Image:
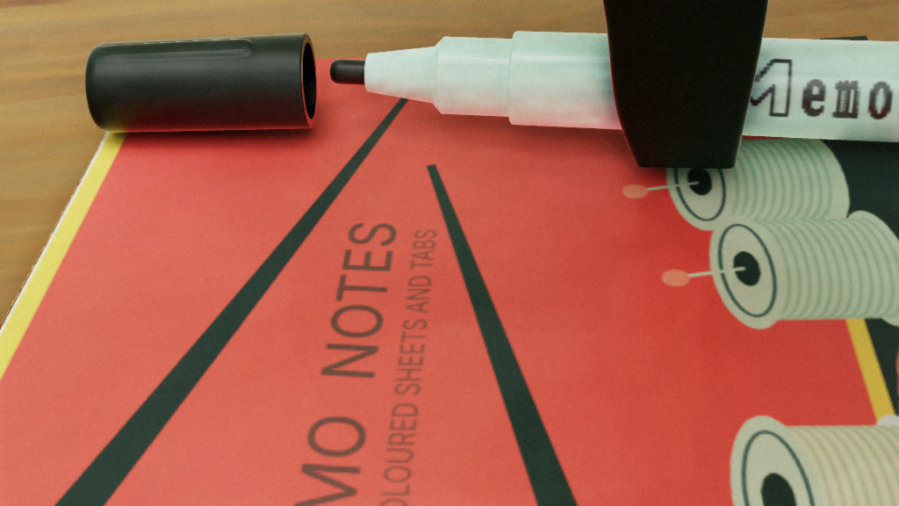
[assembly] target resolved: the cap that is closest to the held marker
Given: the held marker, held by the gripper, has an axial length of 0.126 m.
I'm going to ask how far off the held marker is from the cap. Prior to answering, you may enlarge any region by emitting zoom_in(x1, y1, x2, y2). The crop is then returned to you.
zoom_in(280, 0, 510, 230)
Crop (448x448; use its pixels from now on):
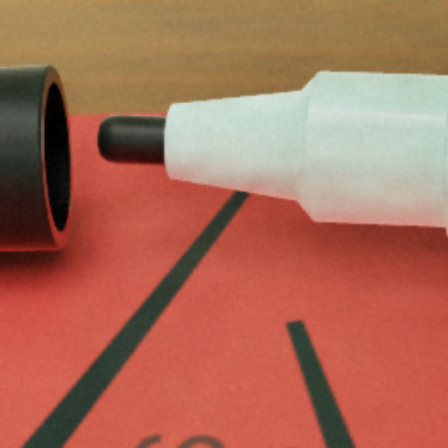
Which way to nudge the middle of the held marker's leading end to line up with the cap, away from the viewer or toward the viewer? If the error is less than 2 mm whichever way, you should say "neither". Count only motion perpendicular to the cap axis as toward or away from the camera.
neither
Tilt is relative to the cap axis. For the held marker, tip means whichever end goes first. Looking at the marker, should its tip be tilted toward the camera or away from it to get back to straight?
toward
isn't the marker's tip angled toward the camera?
no
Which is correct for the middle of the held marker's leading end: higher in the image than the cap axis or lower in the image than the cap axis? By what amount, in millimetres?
Higher, 1.4 mm
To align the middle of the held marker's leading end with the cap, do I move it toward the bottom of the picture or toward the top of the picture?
Down
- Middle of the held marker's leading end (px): (100, 138)
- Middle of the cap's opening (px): (57, 157)
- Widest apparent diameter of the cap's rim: 149 px
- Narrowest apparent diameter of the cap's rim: 26 px
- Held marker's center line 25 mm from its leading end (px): (404, 150)
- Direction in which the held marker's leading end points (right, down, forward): [-0.99, -0.06, 0.16]
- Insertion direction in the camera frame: [-1.00, 0.02, 0.07]
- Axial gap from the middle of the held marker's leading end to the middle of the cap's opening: 3.9 mm
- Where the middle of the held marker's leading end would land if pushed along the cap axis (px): (53, 140)
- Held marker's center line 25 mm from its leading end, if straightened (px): (406, 128)
